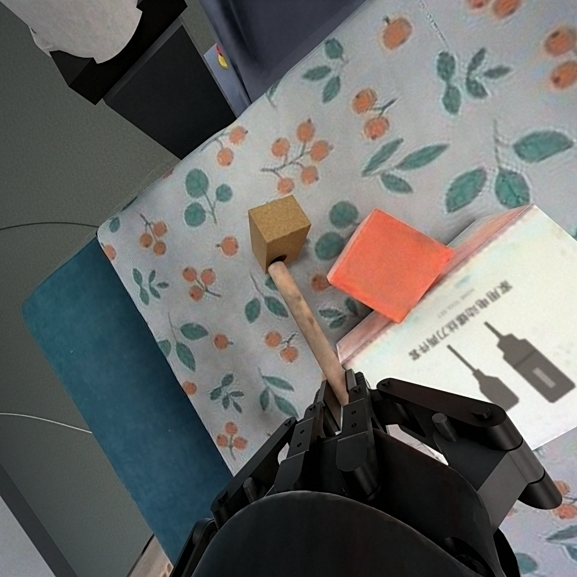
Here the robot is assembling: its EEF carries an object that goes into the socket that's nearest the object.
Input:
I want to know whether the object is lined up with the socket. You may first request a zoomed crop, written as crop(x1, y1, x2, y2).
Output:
crop(220, 240, 320, 340)
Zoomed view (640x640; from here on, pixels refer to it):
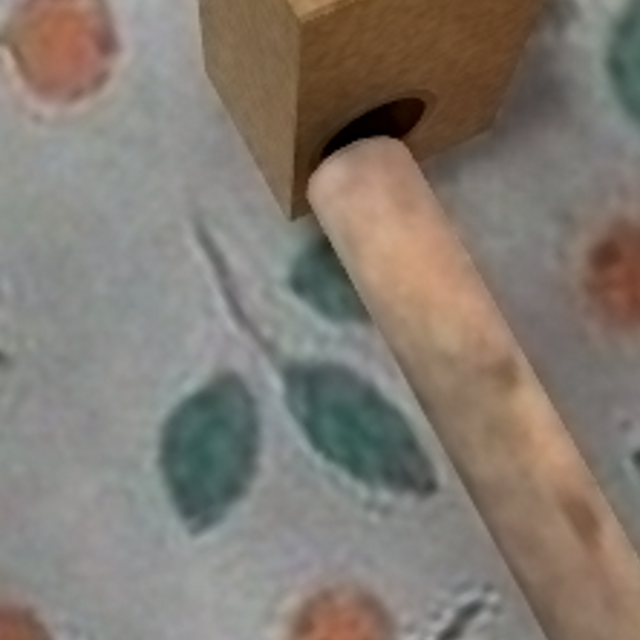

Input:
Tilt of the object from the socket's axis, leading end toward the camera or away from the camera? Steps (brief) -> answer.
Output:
If it were straight, the object would be seen about 70° from end-on
It's seen about 73° from end-on
Its rear end leans 73 - 70 = 3° away from the camera, so its leading end points toward the camera
=> toward

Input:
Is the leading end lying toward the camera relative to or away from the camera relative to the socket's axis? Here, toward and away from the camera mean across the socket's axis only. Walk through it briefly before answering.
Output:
Leading end at (345, 152), socket at (373, 133)
Gap along the axis ≈ 3.4 mm
Pushed straight in, it lands at (334, 133)
Its miss has a component of 19.2 px toward the camera
Scale that way ≈ 2.31 px/mm
Offset = 19.2 / 2.31 = 8.3 mm
=> toward
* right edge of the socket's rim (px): (425, 103)
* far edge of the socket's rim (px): (382, 150)
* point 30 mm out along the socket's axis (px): (467, 295)
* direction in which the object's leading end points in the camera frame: [-0.48, -0.87, 0.15]
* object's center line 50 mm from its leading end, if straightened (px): (511, 444)
